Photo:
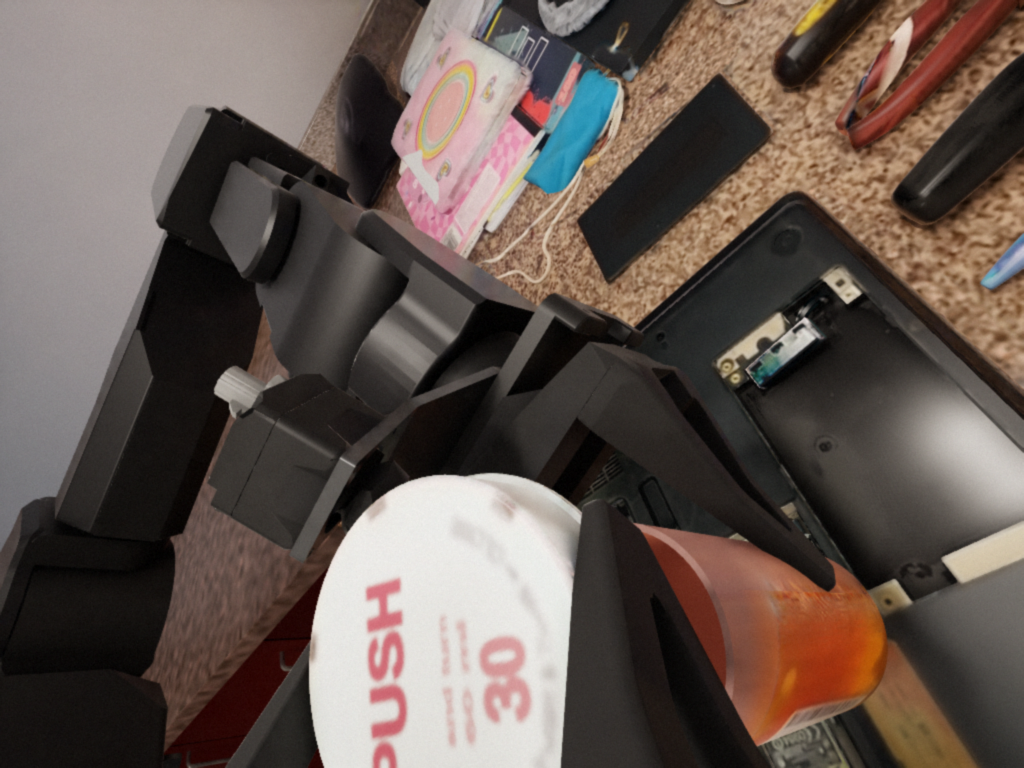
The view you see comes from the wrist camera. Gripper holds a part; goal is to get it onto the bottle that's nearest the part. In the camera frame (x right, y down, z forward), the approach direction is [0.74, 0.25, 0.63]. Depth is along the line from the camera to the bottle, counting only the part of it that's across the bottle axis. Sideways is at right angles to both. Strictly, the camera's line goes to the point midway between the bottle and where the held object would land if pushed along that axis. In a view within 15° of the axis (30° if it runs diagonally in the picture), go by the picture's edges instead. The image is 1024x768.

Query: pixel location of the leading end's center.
[483, 648]
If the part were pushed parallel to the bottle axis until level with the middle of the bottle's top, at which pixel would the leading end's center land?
[621, 638]
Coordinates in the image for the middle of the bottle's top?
[622, 641]
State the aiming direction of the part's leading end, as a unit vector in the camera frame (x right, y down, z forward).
[0.56, 0.23, 0.79]
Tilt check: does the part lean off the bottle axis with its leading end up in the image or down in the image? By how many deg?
up, 6°
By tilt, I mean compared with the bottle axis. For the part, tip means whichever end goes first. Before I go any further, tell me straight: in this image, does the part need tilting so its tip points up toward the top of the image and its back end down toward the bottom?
No
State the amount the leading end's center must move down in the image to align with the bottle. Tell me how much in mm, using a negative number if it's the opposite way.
1
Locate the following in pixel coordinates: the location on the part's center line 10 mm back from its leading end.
[444, 658]
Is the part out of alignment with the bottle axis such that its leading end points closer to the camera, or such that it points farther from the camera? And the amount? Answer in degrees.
farther, 13°
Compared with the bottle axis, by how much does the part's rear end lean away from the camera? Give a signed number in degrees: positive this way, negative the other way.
-13
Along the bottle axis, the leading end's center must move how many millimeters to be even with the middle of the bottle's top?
38 mm
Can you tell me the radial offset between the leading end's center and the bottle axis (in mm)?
1 mm
